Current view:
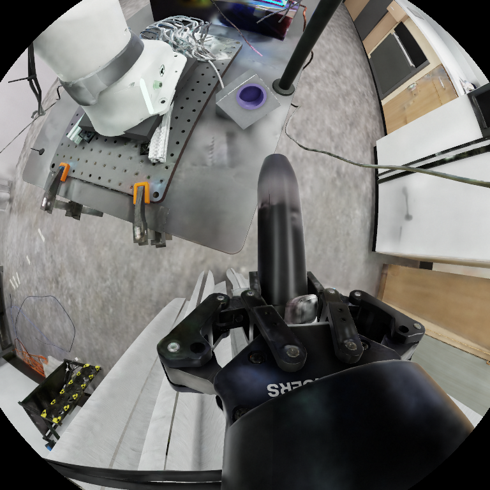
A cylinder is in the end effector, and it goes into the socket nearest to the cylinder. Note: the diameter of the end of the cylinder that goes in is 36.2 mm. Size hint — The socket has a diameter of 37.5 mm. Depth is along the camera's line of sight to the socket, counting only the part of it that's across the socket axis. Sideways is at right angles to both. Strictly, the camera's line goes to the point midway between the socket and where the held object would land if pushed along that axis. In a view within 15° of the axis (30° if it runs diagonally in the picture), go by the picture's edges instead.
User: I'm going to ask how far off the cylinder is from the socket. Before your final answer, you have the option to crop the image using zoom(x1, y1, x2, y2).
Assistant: zoom(140, 50, 410, 320)
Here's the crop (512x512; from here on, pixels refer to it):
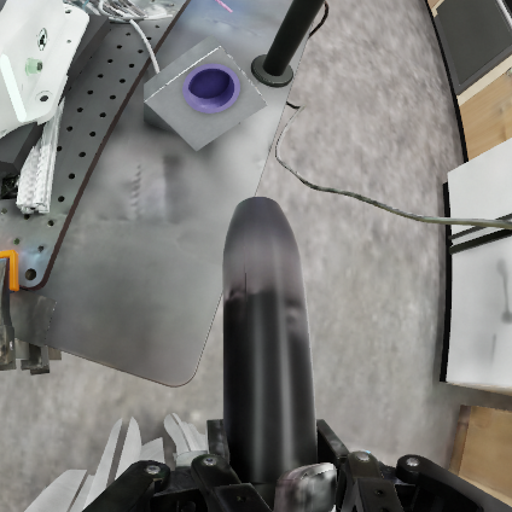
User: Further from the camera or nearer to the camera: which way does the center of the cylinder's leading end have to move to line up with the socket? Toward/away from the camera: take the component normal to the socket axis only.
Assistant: Nearer
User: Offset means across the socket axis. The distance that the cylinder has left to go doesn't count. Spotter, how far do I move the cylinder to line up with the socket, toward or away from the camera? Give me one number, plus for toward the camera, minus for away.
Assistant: +12.7 mm
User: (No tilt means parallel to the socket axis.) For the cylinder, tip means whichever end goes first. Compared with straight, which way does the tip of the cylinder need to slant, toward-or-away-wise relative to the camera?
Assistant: Away from the camera
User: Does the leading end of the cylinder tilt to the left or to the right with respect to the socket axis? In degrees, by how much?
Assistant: Right, 10.5°
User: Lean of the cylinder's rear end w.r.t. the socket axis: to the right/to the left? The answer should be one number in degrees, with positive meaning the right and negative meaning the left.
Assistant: -10.5
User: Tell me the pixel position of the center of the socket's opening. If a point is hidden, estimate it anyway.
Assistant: [211, 88]
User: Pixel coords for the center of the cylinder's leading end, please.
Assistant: [257, 210]
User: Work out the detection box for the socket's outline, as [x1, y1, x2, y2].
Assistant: [188, 68, 234, 108]
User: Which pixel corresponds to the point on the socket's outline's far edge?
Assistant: [219, 107]
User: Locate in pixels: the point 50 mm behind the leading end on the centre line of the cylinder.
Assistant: [263, 290]
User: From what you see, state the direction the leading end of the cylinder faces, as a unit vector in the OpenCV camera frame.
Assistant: [0.02, -0.96, 0.29]
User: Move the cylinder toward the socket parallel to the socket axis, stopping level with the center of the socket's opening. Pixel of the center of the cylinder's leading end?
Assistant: [216, 101]
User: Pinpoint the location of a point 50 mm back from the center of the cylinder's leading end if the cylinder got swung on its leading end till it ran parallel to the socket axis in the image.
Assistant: [280, 279]
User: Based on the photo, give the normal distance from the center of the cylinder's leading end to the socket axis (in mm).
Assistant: 12.7 mm
